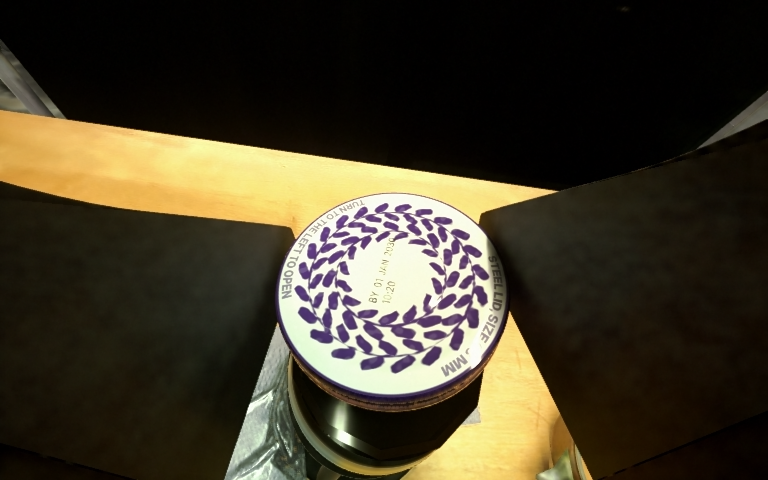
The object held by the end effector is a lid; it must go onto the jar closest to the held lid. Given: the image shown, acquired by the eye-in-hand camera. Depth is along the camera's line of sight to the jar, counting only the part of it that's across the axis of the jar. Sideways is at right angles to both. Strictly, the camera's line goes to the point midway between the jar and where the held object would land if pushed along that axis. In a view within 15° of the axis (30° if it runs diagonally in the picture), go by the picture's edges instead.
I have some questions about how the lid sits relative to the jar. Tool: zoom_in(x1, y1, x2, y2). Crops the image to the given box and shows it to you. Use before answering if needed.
zoom_in(170, 30, 620, 480)
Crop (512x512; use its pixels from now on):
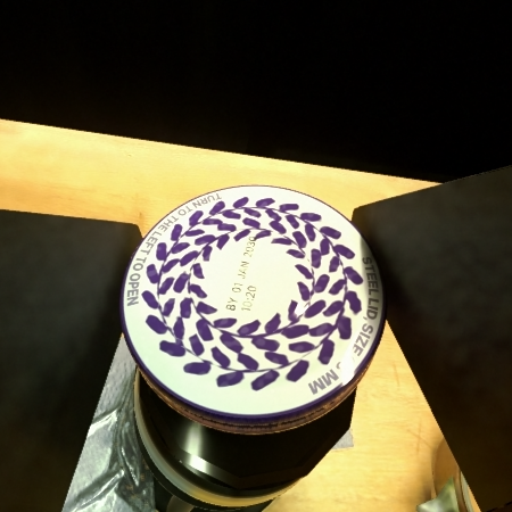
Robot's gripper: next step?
Swing the lid's top 11.8 deg to the right, pivoting on its lower end. Shift the lid 6.9 mm to the right and 10.9 mm toward the viewer. Then push it straight on.
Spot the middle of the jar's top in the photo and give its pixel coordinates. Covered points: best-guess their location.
(252, 349)
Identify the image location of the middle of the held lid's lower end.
(251, 291)
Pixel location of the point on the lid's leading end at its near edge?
(189, 419)
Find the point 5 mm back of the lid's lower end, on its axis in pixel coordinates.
(250, 282)
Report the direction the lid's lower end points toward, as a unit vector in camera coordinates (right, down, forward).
[0.06, 0.61, 0.79]
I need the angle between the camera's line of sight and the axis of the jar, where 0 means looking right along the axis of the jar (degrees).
18.5
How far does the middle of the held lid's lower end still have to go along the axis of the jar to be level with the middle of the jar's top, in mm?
9.4 mm
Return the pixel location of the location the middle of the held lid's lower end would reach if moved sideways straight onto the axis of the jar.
(259, 339)
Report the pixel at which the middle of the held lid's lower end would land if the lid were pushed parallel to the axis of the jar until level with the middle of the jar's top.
(246, 305)
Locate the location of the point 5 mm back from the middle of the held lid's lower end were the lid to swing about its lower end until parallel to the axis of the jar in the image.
(254, 283)
